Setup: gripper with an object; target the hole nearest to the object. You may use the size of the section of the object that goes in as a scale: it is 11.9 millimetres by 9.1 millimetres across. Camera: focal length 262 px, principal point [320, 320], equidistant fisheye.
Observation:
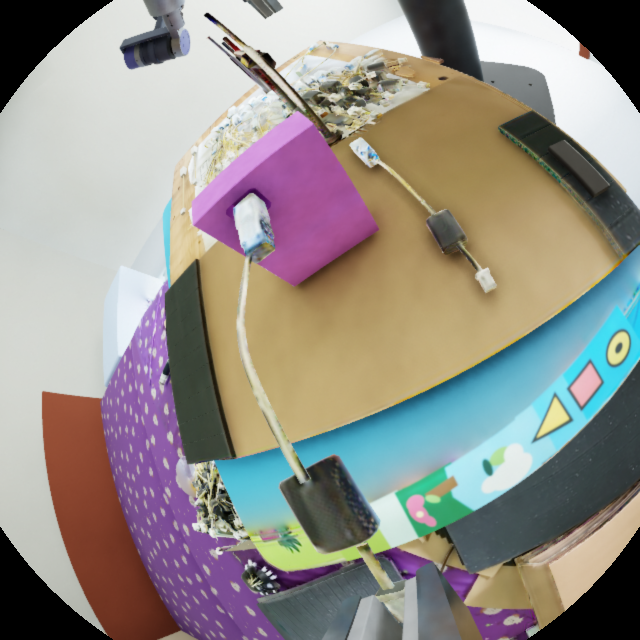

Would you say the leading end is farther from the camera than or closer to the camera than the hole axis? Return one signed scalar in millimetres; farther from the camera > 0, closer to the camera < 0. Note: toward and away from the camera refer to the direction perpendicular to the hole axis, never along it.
-6
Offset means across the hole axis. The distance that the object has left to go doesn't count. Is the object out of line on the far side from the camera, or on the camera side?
On the camera side, 6 mm.
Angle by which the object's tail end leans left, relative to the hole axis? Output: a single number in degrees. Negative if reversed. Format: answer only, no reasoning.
1
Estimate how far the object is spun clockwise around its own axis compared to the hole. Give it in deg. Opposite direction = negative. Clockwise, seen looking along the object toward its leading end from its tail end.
-1
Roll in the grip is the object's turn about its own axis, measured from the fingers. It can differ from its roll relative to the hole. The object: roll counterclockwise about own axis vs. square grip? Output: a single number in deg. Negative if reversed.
15
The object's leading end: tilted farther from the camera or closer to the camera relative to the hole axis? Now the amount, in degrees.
farther, 1°
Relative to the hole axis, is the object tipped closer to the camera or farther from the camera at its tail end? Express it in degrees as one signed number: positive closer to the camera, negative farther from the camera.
1
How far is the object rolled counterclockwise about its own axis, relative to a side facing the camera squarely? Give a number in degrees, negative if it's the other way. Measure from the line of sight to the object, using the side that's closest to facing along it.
30
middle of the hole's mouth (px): [248, 208]
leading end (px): [248, 205]
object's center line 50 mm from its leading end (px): [277, 298]
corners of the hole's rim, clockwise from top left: [223, 212], [252, 186], [273, 204], [245, 228]
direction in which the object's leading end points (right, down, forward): [-0.34, -0.82, 0.45]
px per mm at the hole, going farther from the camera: 1.7
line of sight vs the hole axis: 36°
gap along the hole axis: 6 mm
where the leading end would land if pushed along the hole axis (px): [246, 198]
